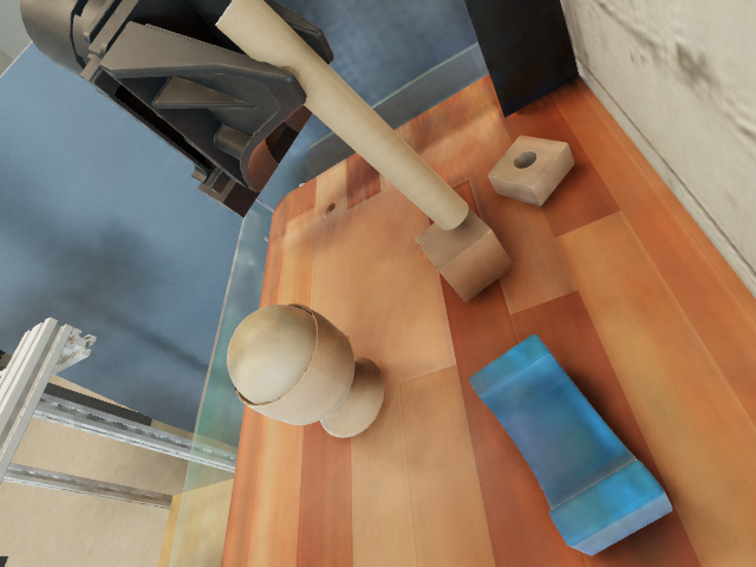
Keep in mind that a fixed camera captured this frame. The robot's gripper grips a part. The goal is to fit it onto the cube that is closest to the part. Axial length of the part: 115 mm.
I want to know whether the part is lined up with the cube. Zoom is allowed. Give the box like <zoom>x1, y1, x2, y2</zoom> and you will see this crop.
<zoom>370, 140, 560, 330</zoom>
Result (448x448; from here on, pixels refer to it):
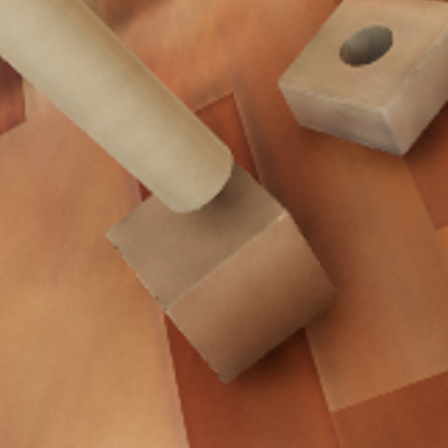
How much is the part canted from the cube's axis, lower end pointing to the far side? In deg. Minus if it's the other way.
-6
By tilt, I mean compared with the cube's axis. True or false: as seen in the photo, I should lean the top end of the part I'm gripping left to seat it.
False
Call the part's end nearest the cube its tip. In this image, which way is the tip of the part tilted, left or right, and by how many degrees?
Right, 9 degrees
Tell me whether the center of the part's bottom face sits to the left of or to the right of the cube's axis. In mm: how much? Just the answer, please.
Right, 6 mm
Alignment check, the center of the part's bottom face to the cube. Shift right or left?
Left
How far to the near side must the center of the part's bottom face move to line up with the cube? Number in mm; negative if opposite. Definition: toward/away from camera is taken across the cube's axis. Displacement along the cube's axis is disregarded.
0
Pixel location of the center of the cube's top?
[190, 222]
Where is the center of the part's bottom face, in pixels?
[199, 179]
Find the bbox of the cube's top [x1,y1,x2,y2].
[103, 140, 289, 310]
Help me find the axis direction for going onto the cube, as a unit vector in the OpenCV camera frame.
[0.54, 0.51, 0.67]
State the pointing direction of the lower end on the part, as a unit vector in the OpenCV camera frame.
[0.68, 0.48, 0.55]
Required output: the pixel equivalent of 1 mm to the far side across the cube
3.5
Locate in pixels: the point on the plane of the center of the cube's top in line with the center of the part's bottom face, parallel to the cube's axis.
[216, 204]
